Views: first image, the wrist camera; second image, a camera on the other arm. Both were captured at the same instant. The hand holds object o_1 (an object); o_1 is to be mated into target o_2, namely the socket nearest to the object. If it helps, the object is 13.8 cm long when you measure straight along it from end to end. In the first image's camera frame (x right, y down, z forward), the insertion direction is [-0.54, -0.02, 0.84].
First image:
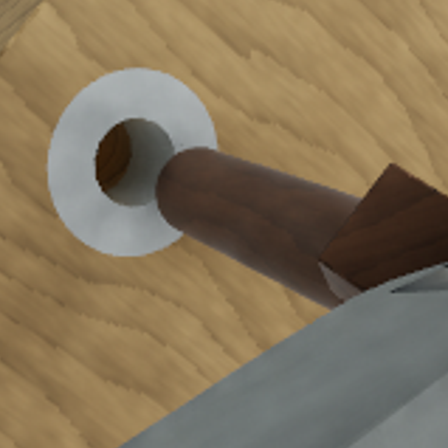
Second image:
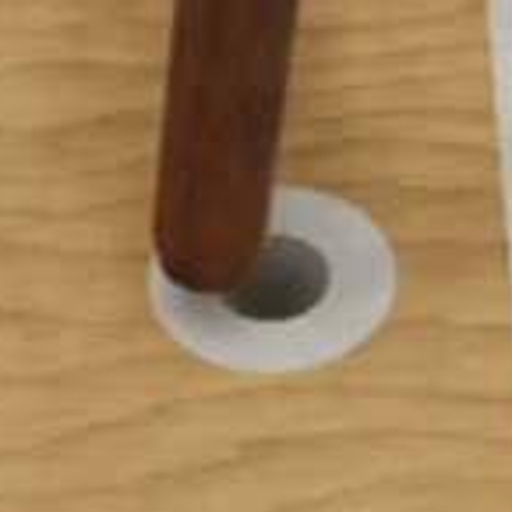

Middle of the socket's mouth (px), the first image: (135, 162)
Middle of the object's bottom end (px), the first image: (188, 186)
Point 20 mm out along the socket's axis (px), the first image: (210, 179)
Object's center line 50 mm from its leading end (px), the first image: (340, 251)
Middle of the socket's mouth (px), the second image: (272, 277)
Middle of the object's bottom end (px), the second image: (204, 265)
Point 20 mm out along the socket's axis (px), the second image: (268, 116)
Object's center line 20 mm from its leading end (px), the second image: (226, 83)
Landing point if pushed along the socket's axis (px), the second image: (206, 292)
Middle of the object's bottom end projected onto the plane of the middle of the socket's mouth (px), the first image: (176, 183)

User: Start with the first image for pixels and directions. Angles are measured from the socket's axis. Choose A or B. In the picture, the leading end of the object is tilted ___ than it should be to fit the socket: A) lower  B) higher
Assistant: B

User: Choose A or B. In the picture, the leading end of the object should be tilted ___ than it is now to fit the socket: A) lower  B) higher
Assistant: A

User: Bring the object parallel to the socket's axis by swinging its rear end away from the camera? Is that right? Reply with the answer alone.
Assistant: Yes

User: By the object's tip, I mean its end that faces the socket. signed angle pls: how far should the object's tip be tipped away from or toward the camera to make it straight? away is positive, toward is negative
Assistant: -10°

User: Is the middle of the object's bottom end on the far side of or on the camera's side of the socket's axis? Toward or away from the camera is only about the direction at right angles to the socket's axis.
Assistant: Far side

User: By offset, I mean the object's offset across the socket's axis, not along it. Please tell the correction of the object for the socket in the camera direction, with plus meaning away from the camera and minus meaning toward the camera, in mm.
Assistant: -6.4 mm

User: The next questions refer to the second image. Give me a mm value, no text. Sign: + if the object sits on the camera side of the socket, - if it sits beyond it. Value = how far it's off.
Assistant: 1.5

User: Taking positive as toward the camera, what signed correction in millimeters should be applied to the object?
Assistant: -1.5 mm
